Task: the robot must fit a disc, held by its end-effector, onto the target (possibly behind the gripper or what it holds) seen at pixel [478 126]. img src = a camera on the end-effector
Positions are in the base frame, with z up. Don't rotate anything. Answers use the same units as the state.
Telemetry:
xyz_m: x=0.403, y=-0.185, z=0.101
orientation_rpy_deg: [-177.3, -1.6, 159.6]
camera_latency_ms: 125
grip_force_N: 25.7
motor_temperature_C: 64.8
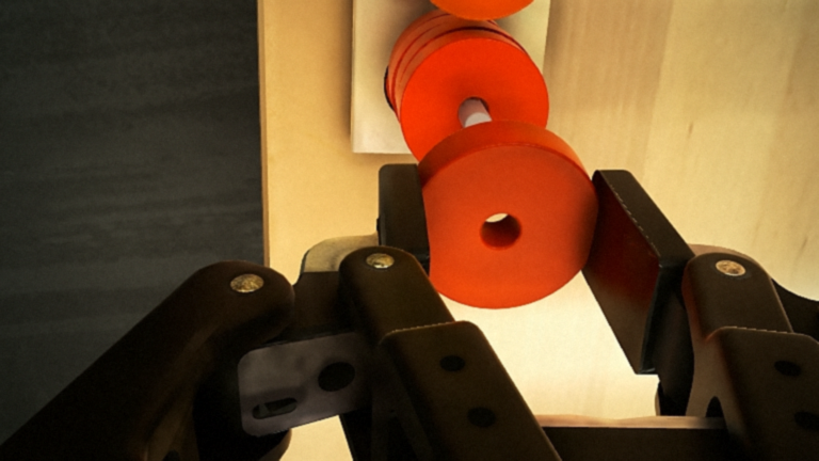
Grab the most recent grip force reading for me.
25.7 N
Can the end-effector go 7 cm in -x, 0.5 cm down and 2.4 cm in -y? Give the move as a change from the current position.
x=-0.070, y=-0.024, z=-0.005
